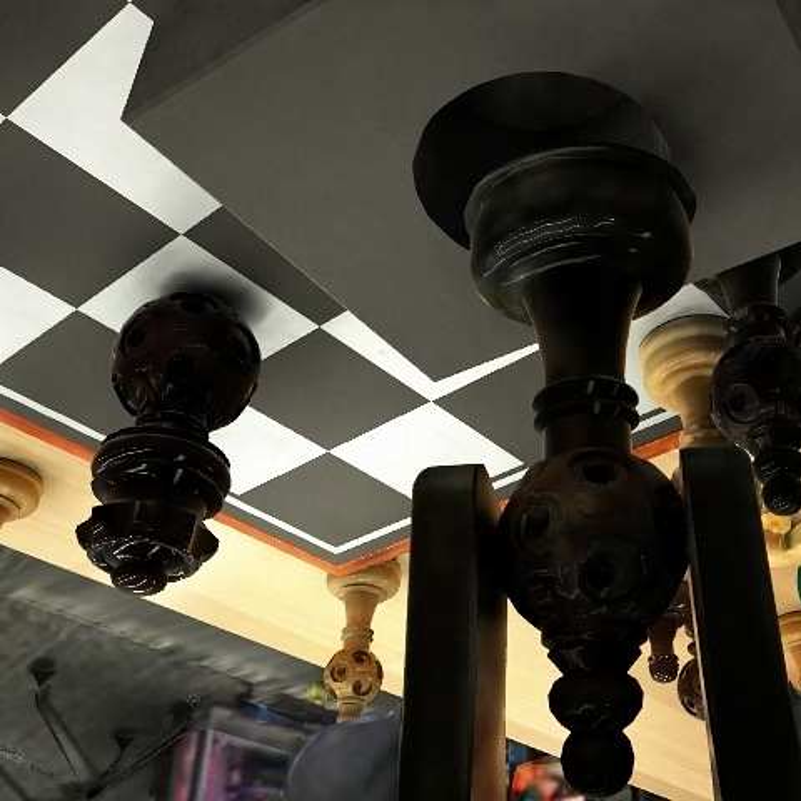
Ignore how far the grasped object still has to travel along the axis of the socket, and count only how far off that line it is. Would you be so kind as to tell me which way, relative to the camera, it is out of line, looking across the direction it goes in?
Toward the camera
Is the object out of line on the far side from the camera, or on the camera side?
On the camera side, 5.0 mm.
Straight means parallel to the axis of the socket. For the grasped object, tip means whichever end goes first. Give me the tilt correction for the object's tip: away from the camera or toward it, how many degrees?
Away from the camera, 11°
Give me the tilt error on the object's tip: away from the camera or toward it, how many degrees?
Toward the camera, 11°
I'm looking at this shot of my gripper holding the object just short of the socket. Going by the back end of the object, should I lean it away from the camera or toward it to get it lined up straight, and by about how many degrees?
Toward the camera, 11°
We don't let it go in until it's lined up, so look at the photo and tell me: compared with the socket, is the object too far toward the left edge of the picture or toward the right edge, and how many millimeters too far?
Toward the right edge, 4.8 mm
